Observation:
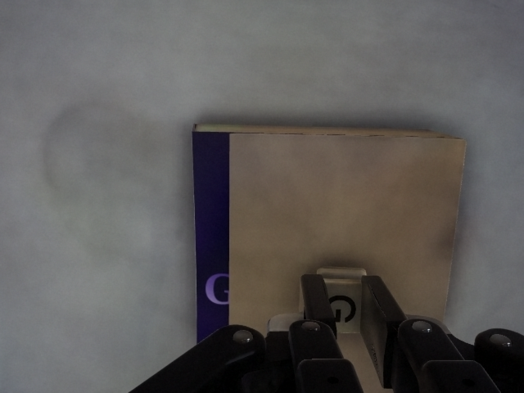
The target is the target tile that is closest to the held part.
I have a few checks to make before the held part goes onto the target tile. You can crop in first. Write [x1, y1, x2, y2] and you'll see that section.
[280, 240, 390, 350]
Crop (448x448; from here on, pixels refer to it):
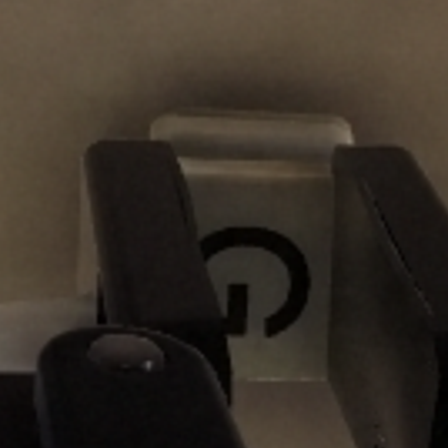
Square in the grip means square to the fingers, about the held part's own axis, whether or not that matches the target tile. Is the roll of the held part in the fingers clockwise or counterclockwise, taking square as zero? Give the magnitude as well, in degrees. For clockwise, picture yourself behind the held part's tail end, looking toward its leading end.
clockwise, 1°
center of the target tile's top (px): (248, 232)
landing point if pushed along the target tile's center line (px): (222, 220)
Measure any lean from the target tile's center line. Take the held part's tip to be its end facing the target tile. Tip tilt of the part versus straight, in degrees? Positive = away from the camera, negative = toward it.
+5°
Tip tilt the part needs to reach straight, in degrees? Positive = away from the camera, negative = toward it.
-5°
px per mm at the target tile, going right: 10.5
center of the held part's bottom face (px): (230, 259)
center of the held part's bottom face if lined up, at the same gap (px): (256, 271)
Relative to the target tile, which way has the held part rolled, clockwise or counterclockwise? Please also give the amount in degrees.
0°
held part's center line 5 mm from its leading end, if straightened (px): (235, 285)
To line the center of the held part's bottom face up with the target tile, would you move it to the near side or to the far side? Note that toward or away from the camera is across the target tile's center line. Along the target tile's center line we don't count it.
far side
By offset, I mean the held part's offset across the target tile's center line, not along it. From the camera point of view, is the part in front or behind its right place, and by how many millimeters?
In front, 1.6 mm
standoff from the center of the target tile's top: 7.9 mm
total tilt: 7°
